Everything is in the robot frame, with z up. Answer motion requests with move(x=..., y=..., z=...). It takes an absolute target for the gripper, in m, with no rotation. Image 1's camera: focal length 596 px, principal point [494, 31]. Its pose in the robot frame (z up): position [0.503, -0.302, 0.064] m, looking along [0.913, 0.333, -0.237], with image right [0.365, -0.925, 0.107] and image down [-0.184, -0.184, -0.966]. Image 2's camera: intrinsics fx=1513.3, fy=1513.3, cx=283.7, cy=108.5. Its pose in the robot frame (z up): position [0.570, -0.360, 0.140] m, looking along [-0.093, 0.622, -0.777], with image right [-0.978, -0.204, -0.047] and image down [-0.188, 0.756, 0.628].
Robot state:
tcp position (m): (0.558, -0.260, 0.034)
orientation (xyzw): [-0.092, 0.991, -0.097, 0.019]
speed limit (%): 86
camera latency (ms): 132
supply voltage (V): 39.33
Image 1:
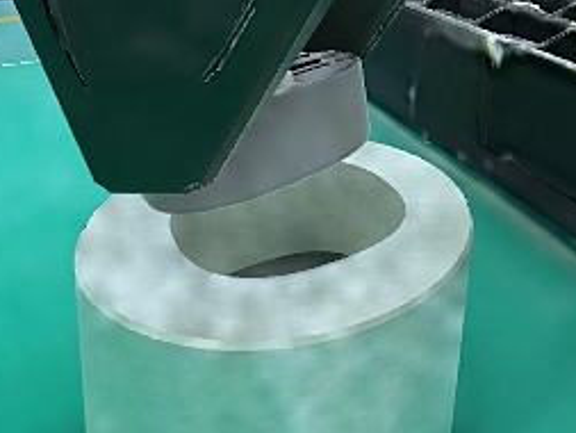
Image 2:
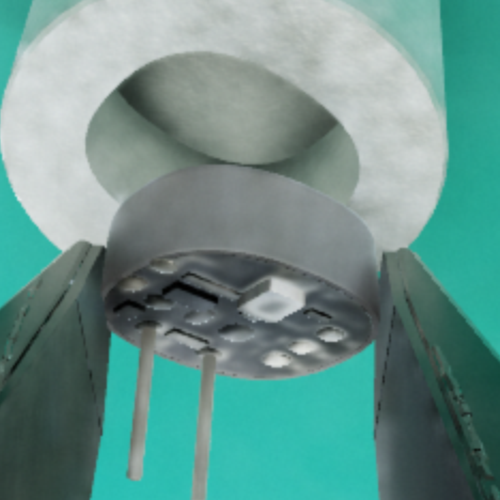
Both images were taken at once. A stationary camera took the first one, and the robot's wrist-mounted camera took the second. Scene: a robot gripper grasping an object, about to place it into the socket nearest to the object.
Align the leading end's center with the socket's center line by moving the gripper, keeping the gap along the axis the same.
move(x=0.561, y=-0.262, z=0.034)
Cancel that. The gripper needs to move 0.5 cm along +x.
move(x=0.563, y=-0.260, z=0.034)
